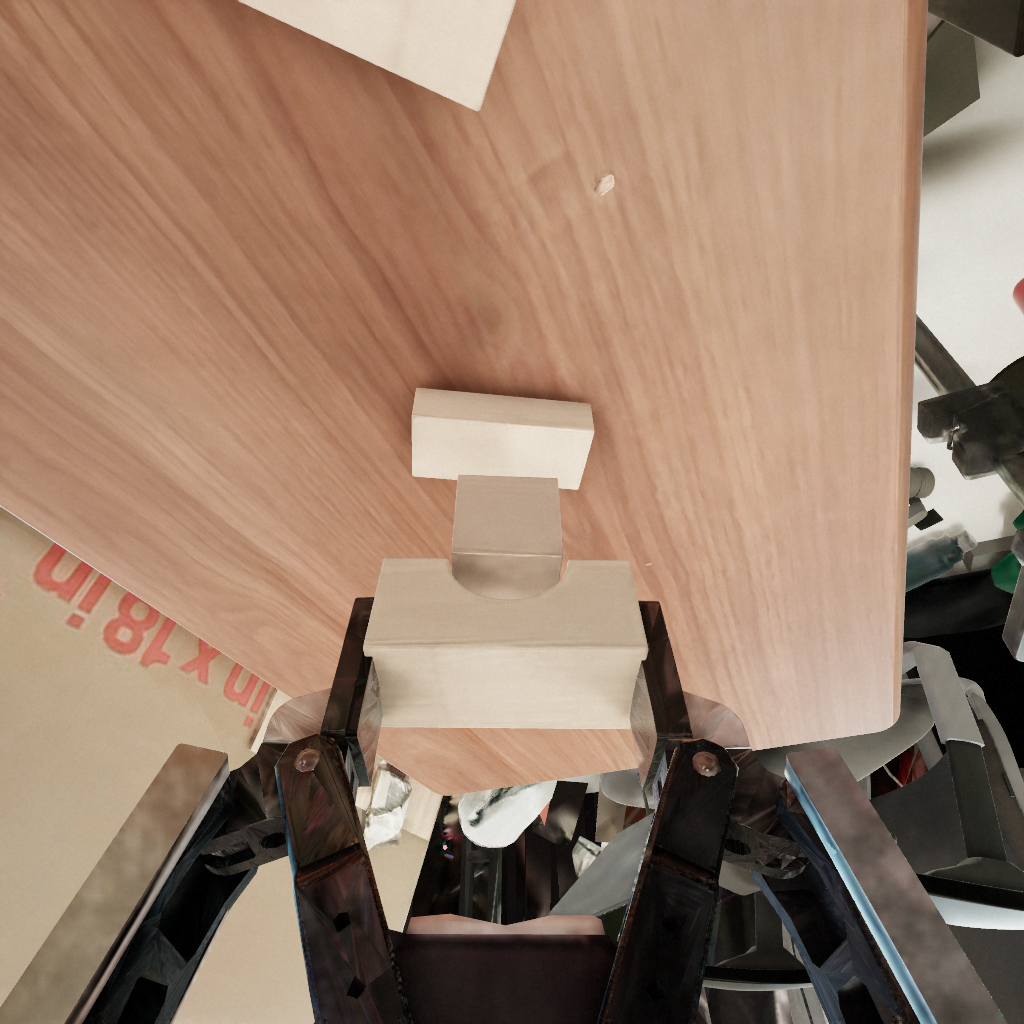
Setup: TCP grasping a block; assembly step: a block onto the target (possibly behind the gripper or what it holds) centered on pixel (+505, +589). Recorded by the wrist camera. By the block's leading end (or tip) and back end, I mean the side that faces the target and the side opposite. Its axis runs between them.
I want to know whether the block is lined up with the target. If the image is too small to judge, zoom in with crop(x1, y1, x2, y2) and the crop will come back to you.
crop(320, 400, 690, 770)
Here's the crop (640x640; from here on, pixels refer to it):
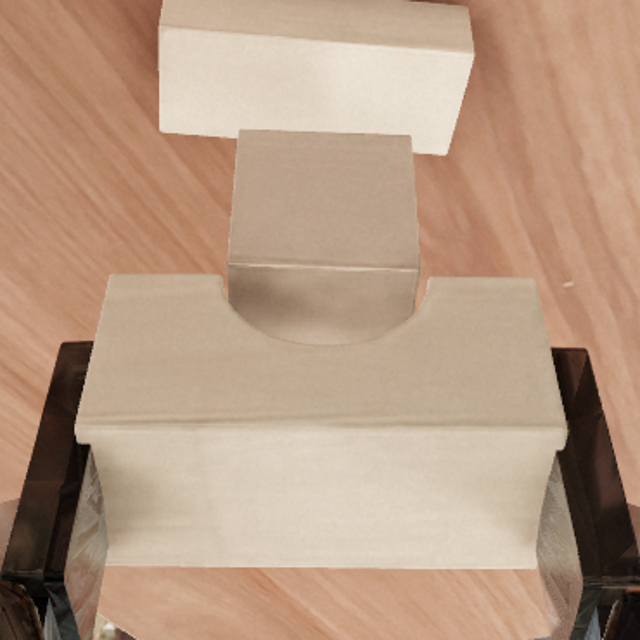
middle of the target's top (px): x=320, y=327
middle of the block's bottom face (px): x=321, y=345
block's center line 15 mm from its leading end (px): x=321, y=421
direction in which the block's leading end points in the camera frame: [0.00, -0.60, 0.80]
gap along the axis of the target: 6.7 mm
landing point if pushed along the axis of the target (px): x=322, y=309

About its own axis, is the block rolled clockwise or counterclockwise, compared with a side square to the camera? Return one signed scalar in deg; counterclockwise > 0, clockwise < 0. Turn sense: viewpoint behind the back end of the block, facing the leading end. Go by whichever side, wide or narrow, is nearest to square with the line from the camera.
0

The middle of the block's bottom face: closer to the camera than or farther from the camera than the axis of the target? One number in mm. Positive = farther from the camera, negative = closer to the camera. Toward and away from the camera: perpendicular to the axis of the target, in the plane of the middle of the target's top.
-4.8

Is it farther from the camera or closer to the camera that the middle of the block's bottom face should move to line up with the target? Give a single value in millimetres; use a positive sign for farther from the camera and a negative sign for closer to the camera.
4.8

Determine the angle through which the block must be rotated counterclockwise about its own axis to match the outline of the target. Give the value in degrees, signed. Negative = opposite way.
-1

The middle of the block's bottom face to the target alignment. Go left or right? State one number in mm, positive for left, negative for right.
0.3

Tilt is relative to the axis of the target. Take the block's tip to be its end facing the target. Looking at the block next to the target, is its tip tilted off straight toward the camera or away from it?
Its tip is tilted off away from the camera.
